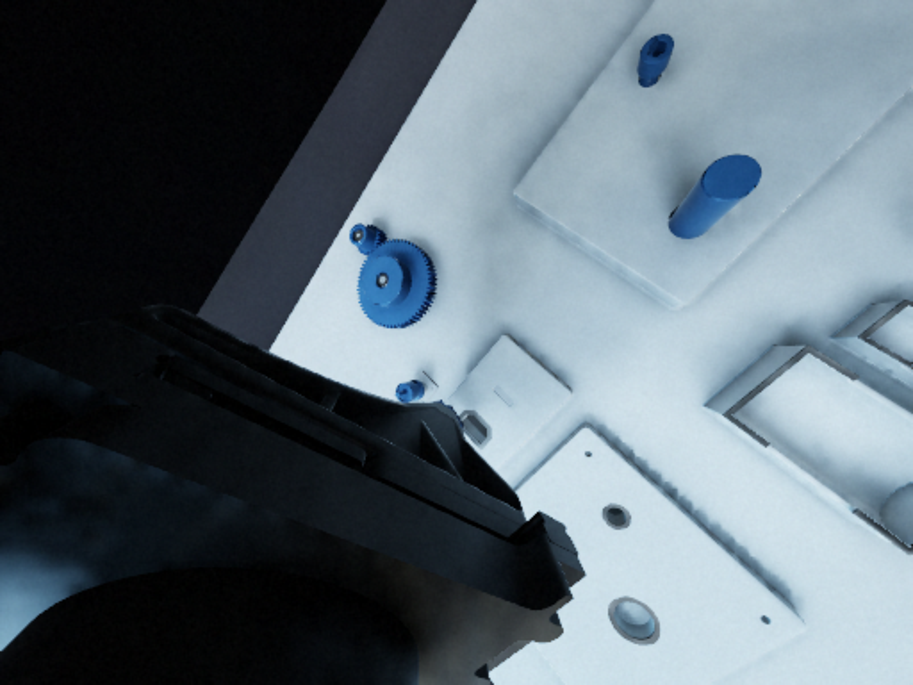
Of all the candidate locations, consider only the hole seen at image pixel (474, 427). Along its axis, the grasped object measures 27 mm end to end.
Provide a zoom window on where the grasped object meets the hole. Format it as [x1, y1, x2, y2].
[370, 320, 550, 500]
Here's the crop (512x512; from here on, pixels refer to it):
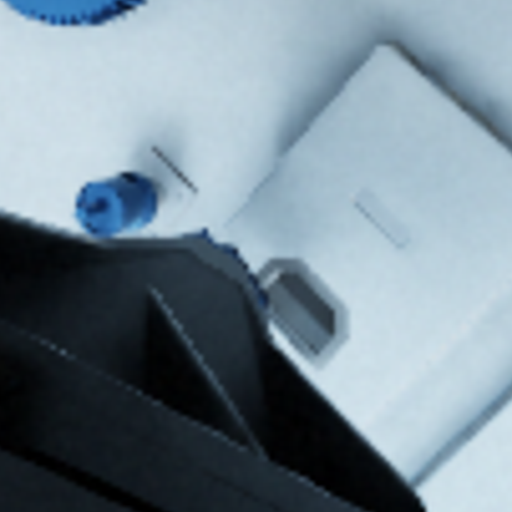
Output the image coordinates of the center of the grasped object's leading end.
x=237, y=281
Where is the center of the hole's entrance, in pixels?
x=300, y=307
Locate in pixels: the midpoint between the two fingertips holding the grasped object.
x=189, y=280
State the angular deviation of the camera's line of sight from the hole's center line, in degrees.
25°
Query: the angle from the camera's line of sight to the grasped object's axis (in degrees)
27°
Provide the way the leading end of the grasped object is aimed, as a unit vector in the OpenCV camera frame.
[0.42, 0.07, 0.91]
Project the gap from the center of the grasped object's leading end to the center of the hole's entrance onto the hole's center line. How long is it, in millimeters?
Unclear from this far: about 4 to 23 mm. A closer look would help.
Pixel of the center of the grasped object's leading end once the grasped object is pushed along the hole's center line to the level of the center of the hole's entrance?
x=260, y=268
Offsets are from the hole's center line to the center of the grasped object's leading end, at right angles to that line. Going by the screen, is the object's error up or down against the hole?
The error is up on the screen.
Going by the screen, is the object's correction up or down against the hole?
The correction is down on the screen.
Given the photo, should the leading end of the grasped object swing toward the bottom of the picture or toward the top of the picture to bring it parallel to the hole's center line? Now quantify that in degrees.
Can't tell exactly from this view: probably between 30° up and 7° down. A closer look or another angle would help.
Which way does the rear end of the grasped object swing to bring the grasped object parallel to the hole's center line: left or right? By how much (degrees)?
Can't tell exactly from this view: probably between 29° left and 8° right. A closer look or another angle would help.
